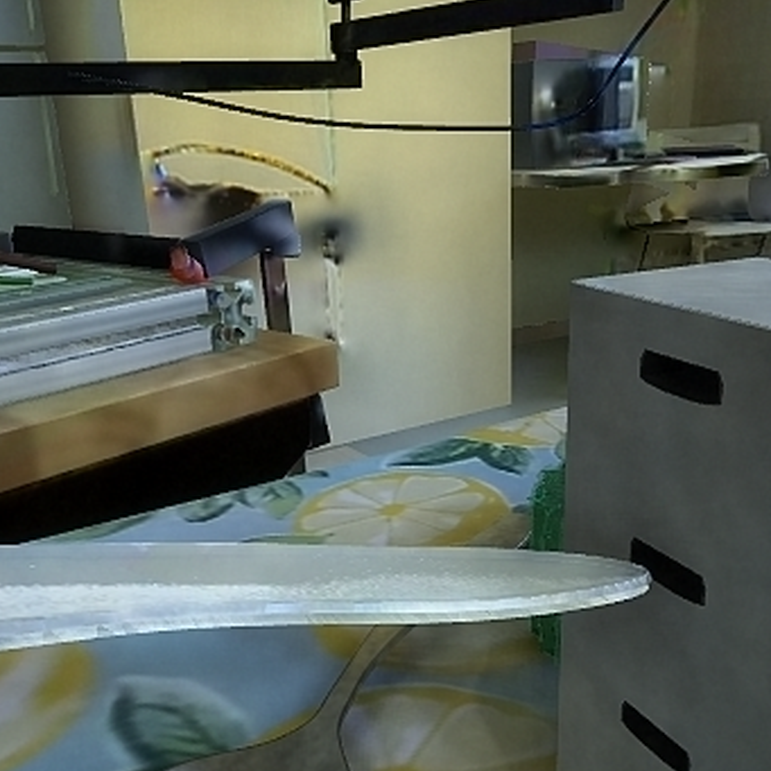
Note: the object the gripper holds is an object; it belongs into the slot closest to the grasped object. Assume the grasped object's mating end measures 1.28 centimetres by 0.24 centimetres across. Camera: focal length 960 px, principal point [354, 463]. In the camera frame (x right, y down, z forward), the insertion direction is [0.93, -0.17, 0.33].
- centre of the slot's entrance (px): [665, 571]
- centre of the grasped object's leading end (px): [645, 574]
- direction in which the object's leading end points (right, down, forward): [0.81, 0.03, 0.58]
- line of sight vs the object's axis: 38°
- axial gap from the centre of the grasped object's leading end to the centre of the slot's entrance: 4.4 mm
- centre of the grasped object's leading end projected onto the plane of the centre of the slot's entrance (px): [671, 567]
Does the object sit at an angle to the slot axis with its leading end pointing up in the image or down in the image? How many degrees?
down, 7°
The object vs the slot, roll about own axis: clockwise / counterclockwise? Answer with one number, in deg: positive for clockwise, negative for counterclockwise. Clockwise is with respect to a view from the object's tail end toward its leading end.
7
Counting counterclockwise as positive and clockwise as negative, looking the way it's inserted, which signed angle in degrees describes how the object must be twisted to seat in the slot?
7°
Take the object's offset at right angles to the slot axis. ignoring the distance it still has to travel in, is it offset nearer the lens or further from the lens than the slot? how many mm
nearer the lens, 1.5 mm
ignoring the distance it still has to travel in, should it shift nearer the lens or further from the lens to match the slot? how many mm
further from the lens, 1.5 mm
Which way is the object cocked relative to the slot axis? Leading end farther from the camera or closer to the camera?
farther
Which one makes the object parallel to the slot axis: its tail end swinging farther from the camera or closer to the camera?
farther
